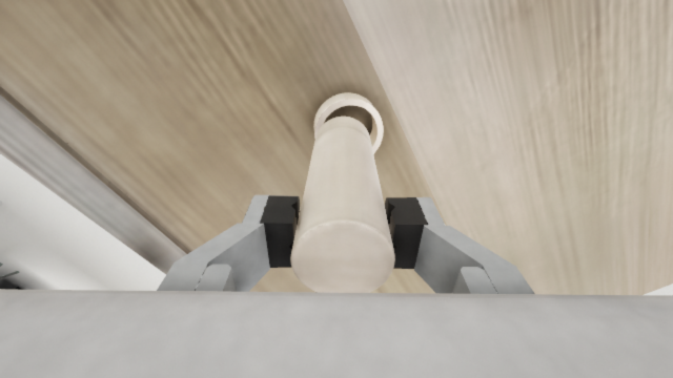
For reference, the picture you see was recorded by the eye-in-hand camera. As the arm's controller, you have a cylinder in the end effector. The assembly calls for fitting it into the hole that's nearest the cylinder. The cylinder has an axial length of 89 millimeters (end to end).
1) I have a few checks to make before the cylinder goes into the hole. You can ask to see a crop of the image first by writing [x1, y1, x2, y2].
[260, 20, 490, 250]
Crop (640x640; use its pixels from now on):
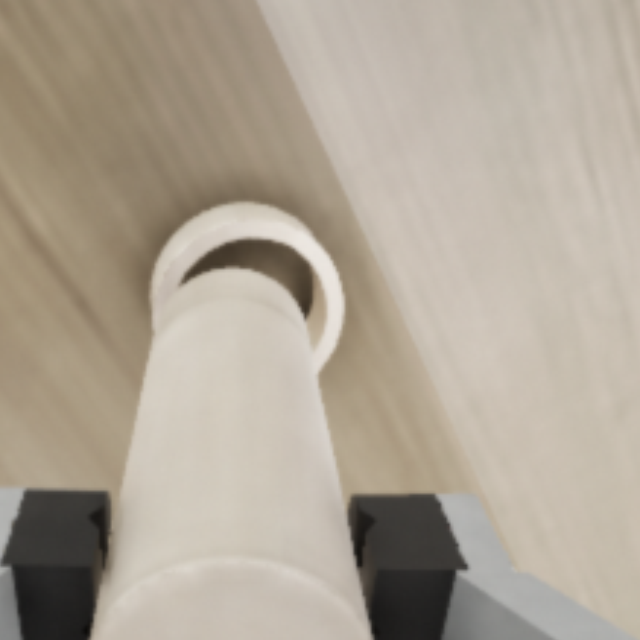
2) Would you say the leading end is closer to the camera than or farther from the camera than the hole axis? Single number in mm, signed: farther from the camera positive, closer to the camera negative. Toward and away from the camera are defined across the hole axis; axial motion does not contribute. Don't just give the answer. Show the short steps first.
Leading end at (230, 342), hole at (249, 317)
Gap along the axis ≈ 15.1 mm
Pushed straight in, it lands at (222, 315)
Its miss has a component of 10.9 px closer to the camera
Scale that way ≈ 4.54 px/mm
Offset = 10.9 / 4.54 = 2.4 mm
So: -2.4
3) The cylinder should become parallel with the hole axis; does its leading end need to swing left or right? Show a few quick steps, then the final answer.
Leading end at (230, 342)
50 mm back along its center line: (232, 476)
If it were straight, that would be at (268, 475)
The difference has a component of 34.2 px left
At about 7.12 px/mm, that's 34.2 / 7.12 = 4.8 mm
Its back end leans asin(4.8 / 50) = 6° that way, so its leading end points right
So: left
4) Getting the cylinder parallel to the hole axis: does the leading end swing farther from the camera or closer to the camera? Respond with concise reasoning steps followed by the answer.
Leading end at (230, 342)
50 mm back along its center line: (232, 476)
If it were straight, that would be at (268, 475)
The difference has a component of 9.6 px closer to the camera
At about 6.05 px/mm, that's 9.6 / 6.05 = 1.6 mm
Its back end leans asin(1.6 / 50) = 2° that way, so its leading end points farther from the camera
So: closer
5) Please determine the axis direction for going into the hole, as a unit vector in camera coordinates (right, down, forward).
[-0.09, -0.51, 0.86]
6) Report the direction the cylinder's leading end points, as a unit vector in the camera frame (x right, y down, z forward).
[0.01, -0.51, 0.86]
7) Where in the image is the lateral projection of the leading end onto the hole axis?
(259, 344)
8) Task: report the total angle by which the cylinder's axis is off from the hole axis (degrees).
6°
